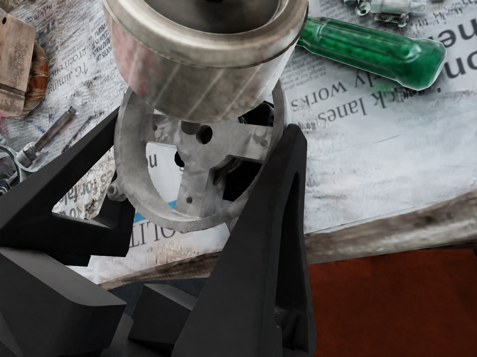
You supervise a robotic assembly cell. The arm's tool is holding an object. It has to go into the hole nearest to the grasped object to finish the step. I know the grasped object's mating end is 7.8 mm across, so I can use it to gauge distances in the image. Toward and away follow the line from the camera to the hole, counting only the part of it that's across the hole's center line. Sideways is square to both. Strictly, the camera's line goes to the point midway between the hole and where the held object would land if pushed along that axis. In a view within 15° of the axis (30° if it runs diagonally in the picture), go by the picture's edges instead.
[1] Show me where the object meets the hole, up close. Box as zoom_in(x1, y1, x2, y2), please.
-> zoom_in(120, 60, 240, 180)
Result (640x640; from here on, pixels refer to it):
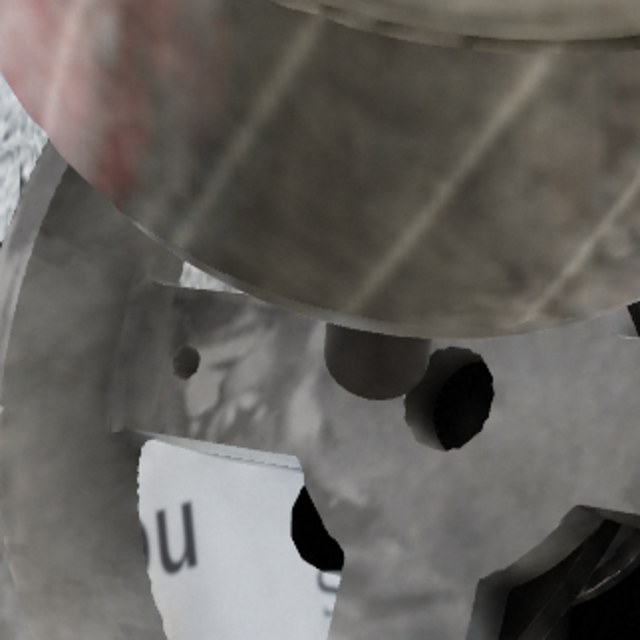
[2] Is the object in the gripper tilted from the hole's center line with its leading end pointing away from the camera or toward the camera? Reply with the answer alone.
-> away
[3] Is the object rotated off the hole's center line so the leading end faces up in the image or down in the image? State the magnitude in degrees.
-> 28° down
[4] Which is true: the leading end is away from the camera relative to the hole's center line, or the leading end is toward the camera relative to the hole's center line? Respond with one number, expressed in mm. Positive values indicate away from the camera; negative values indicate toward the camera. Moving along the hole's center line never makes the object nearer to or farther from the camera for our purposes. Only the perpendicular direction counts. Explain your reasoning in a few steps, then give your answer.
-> Leading end at (376, 353), hole at (448, 398)
Gap along the axis ≈ 7.9 mm
Pushed straight in, it lands at (436, 380)
Its miss has a component of 18.0 px away from the camera
Scale that way ≈ 10.26 px/mm
Offset = 18.0 / 10.26 = 1.8 mm
=> 1.8
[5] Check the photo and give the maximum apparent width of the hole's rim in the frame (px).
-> 105
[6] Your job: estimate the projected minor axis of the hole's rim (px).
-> 84
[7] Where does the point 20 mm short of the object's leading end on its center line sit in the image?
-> (396, 203)
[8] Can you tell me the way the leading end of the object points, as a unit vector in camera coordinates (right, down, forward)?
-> [-0.20, 0.34, 0.92]
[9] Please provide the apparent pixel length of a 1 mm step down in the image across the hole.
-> 12.8
